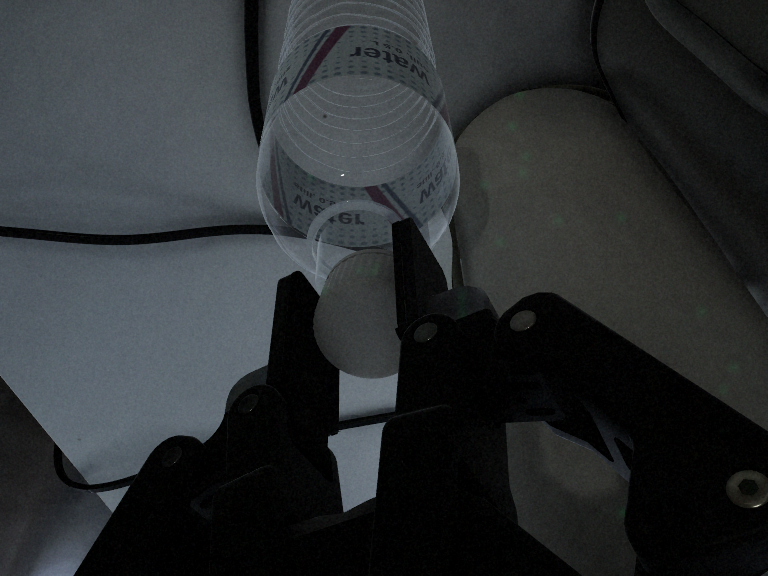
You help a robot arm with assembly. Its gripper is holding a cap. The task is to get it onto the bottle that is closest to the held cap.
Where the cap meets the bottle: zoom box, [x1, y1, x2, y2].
[260, 220, 460, 420]
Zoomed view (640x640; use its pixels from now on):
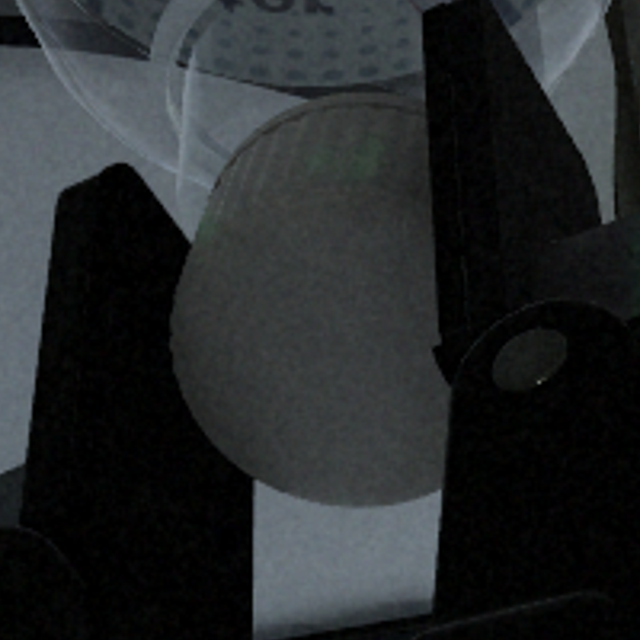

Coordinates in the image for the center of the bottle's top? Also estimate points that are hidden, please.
(312, 203)

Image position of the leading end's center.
(372, 251)

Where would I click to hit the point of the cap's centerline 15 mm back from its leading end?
(352, 337)

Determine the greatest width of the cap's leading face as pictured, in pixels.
343 px

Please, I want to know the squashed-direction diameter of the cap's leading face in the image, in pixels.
307 px

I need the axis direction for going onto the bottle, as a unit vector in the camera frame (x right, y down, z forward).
[-0.03, -0.65, 0.76]

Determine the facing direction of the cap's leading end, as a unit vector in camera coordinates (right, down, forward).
[0.09, -0.41, 0.91]

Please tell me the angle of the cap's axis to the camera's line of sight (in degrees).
26 deg

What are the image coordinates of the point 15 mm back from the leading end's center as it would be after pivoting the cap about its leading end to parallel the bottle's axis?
(376, 384)

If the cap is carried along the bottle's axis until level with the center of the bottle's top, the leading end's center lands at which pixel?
(370, 204)

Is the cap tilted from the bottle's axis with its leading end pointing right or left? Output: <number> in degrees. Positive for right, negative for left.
7

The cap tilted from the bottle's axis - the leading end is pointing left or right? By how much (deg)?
right, 7 deg

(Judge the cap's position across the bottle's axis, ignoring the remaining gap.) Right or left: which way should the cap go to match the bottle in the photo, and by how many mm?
Left, 5 mm

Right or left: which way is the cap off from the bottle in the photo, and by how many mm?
Right, 5 mm

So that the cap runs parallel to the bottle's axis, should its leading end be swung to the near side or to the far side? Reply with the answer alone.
near side

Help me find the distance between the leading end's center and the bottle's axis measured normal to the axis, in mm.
5 mm
